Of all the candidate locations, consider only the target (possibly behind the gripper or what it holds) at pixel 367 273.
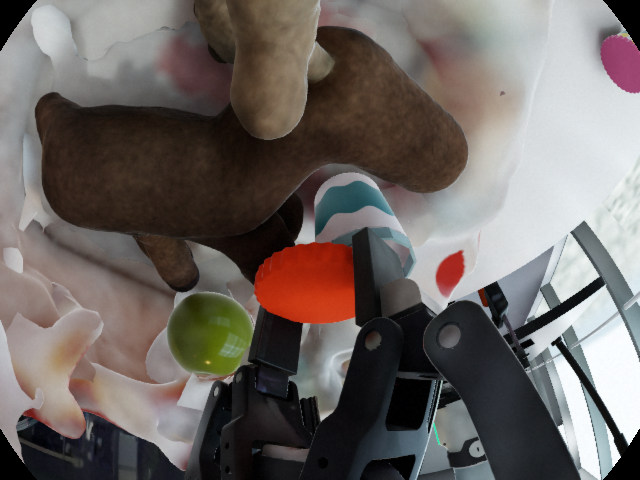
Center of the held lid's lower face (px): (319, 282)
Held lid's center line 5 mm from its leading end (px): (319, 293)
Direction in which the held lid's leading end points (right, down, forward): [-0.03, -0.74, 0.67]
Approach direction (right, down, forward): [-0.10, -0.73, 0.68]
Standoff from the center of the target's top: 4.4 mm
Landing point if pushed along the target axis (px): (318, 273)
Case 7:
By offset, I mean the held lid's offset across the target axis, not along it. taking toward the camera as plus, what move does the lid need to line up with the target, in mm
-6.6 mm
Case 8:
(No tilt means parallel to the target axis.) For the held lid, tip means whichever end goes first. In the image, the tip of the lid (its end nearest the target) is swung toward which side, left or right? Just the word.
right
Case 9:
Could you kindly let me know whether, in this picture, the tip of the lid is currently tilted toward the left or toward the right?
The tip is tilted toward the right.
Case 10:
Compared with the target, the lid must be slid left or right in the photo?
Right
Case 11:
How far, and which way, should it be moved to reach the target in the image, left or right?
21.0 mm right
